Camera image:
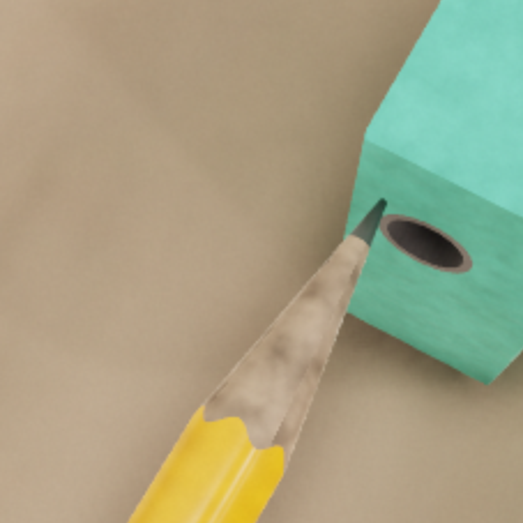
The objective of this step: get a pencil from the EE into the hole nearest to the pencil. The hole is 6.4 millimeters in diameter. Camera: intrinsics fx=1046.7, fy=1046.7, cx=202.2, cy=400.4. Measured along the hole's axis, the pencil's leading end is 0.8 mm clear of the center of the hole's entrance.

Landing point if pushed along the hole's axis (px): [389, 190]

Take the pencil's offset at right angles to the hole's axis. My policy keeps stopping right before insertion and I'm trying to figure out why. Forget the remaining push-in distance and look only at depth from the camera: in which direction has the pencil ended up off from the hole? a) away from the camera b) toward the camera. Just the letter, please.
b
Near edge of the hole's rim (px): [433, 230]

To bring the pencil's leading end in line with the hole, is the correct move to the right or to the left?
Right

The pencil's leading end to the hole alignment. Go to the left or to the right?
Right
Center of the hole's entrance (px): [424, 244]
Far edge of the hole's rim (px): [416, 257]
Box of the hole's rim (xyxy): [387, 220, 463, 267]
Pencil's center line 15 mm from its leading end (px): [278, 377]
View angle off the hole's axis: 69 degrees
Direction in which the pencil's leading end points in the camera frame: [0.51, -0.84, 0.20]
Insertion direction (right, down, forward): [0.50, -0.86, 0.14]
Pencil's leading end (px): [384, 200]
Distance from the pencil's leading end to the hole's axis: 7.2 mm
